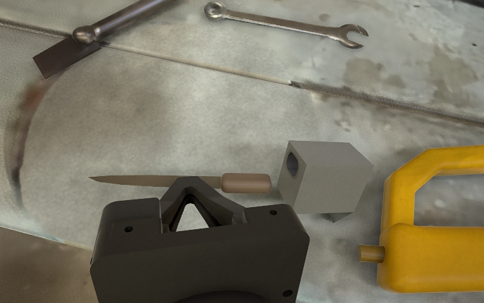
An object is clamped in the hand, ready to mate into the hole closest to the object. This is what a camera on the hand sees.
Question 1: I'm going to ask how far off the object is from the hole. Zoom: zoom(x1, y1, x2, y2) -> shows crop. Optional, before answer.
zoom(180, 110, 330, 260)
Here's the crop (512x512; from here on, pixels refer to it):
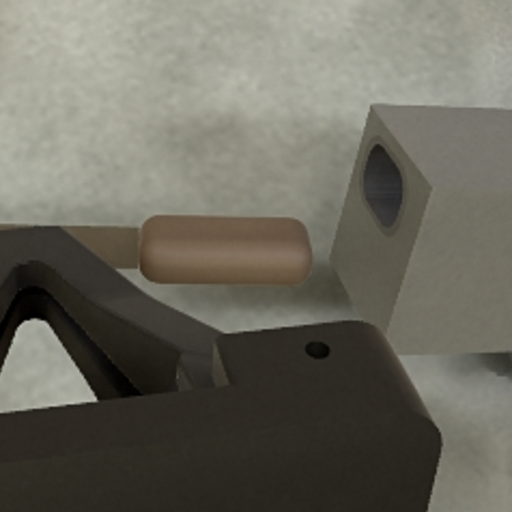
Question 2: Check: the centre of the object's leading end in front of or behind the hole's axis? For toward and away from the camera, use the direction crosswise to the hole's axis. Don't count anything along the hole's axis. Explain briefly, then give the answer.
Leading end at (310, 251), hole at (382, 185)
Gap along the axis ≈ 7.7 mm
Pushed straight in, it lands at (347, 251)
Its miss has a component of 35.5 px away from the viewer
Scale that way ≈ 2.26 px/mm
Offset = 35.5 / 2.26 = 15.7 mm
Answer: behind
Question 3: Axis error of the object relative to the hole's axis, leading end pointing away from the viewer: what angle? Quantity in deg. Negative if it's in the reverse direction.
-13
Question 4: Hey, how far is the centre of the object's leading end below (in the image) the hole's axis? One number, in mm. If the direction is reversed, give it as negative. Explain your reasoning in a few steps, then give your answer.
Leading end at (310, 251), hole at (382, 185)
Gap along the axis ≈ 7.7 mm
Pushed straight in, it lands at (347, 251)
Its miss has a component of 66.0 px toward the bottom of the picture
Scale that way ≈ 5.34 px/mm
Offset = 66.0 / 5.34 = 12.4 mm
Answer: 12.4
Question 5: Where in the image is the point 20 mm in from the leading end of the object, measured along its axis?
(206, 249)
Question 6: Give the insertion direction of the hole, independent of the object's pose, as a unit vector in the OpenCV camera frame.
[0.96, 0.02, 0.28]
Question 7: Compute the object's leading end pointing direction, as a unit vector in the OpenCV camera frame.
[1.00, 0.03, 0.06]
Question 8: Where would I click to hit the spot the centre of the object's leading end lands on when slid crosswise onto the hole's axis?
(343, 185)
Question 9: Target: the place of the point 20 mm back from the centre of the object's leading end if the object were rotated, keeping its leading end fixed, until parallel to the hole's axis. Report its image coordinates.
(210, 252)
